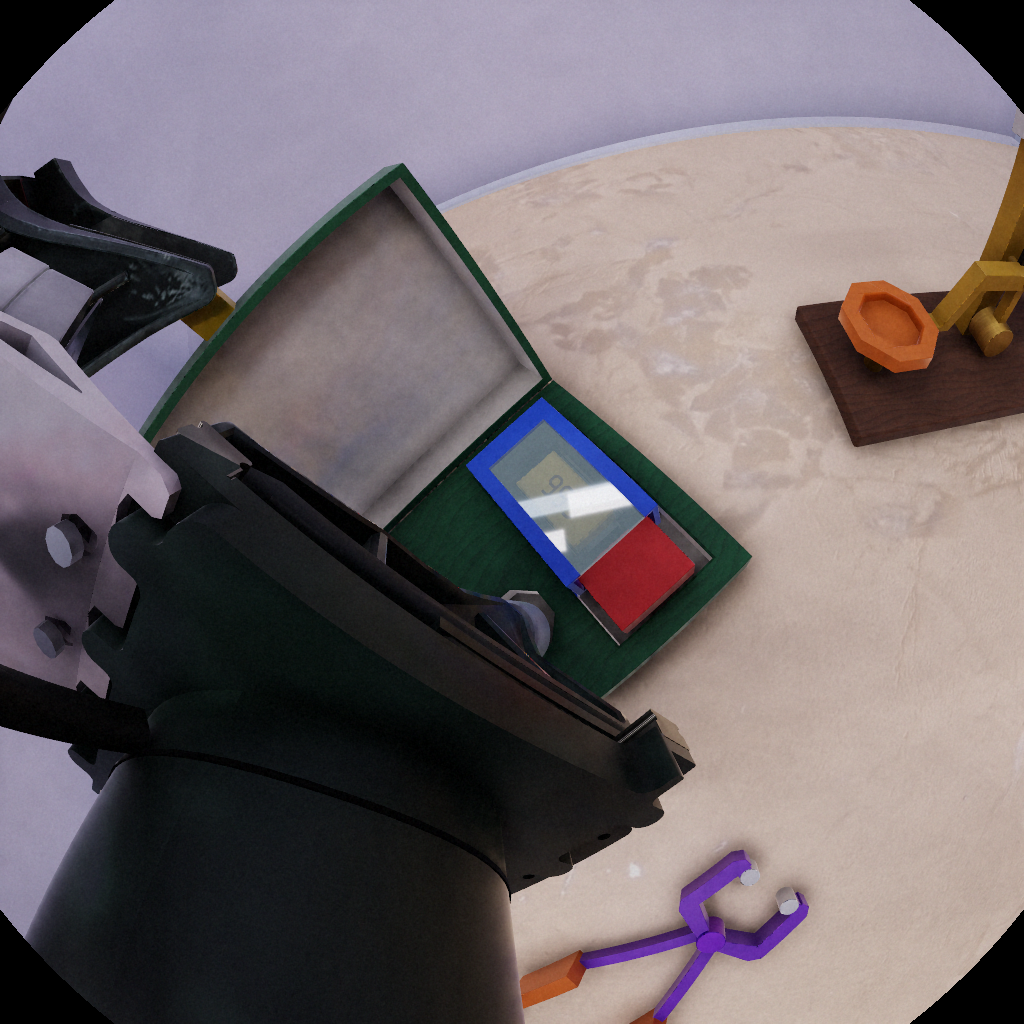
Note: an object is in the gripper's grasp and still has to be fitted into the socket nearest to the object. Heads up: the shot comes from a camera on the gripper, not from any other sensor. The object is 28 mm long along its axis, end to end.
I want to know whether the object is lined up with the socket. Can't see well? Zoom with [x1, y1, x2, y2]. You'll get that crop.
[440, 540, 620, 720]
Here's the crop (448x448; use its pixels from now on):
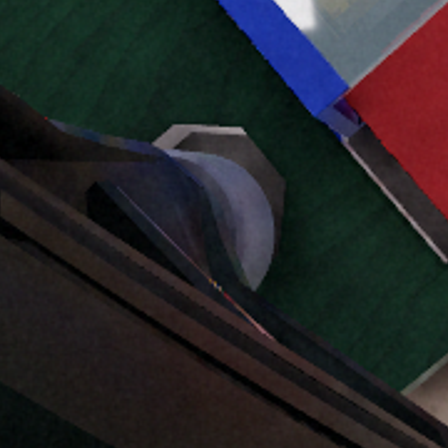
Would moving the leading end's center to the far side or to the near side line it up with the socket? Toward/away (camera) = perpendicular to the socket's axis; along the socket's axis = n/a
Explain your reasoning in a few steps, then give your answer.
Leading end at [201, 234], socket at [195, 211]
Gap along the axis ≈ 4.3 mm
Pushed straight in, it lands at [211, 236]
Its miss has a component of 21.4 px to the near side
Scale that way ≈ 5.73 px/mm
Offset = 21.4 / 5.73 = 3.7 mm
Answer: far side
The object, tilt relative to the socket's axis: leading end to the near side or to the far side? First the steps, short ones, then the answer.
If it were straight, the object would be seen about 21° from end-on
It's seen about 27° from end-on
Its back end leans 27 - 21 = 6° to the far side, so its leading end points to the near side
Answer: near side
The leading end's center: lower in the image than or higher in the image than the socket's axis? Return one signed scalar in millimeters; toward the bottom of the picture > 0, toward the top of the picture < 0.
3.4
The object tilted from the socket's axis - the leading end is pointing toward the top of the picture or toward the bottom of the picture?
up
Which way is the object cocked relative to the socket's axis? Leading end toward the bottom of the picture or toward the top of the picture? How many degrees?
up, 7 deg
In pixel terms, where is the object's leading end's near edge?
[275, 253]
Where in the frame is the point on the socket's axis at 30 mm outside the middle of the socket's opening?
[118, 190]
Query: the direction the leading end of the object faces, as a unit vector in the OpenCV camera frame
[0.47, 0.23, 0.85]
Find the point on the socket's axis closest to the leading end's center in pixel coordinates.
[185, 209]
